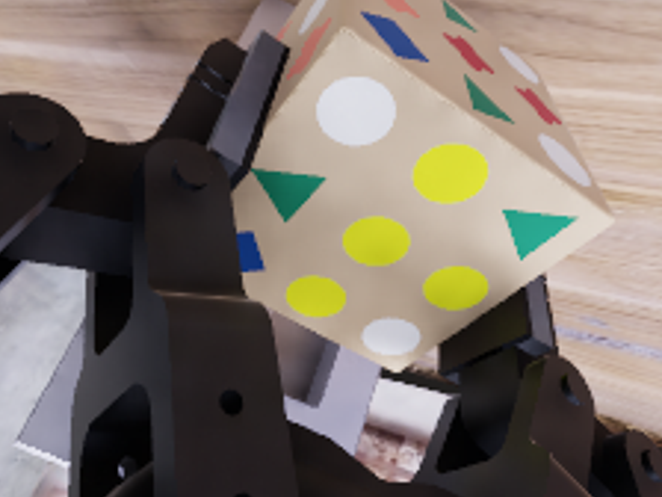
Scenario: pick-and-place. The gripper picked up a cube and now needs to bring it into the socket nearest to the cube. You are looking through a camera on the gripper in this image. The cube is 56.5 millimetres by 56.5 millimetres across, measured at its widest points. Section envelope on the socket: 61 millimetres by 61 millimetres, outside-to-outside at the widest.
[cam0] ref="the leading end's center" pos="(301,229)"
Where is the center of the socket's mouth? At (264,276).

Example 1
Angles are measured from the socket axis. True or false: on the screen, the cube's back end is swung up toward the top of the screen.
True
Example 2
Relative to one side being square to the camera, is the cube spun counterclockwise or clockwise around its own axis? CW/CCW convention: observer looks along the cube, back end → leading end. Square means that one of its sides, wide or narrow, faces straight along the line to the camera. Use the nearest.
Counterclockwise
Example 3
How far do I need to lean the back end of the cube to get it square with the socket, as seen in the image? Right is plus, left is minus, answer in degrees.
-22°
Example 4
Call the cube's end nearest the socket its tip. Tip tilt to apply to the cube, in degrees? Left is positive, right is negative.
-22°
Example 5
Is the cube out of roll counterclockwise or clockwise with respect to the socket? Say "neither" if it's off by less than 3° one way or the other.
Counterclockwise
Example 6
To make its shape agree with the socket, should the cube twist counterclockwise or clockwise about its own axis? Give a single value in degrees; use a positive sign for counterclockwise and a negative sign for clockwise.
-4
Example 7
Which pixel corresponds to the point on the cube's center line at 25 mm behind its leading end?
(365,162)
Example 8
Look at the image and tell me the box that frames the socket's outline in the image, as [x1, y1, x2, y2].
[129, 158, 378, 410]
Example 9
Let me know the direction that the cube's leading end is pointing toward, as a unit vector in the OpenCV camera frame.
[-0.56, 0.63, 0.54]
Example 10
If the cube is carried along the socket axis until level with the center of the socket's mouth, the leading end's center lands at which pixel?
(267,275)
